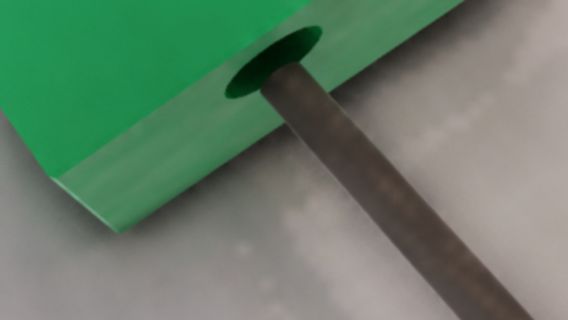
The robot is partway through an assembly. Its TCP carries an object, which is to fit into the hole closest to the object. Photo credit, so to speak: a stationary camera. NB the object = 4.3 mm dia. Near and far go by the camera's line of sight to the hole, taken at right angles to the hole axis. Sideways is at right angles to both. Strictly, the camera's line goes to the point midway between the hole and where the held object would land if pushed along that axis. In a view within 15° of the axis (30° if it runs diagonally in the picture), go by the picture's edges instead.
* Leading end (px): (280, 78)
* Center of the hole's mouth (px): (273, 62)
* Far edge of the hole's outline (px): (283, 74)
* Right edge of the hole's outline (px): (322, 27)
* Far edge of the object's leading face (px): (286, 85)
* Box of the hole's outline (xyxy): [224, 25, 322, 98]
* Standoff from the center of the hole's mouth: 1.4 mm
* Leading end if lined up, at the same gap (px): (283, 74)
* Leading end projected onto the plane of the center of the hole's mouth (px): (270, 66)
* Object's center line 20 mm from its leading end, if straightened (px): (432, 262)

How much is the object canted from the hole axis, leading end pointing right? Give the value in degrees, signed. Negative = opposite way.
-2

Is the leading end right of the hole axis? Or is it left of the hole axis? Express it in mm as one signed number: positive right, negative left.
-0.4

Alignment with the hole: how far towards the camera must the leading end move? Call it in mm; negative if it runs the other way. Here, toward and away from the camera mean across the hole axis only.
0.6

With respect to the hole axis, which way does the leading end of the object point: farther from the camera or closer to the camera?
Farther
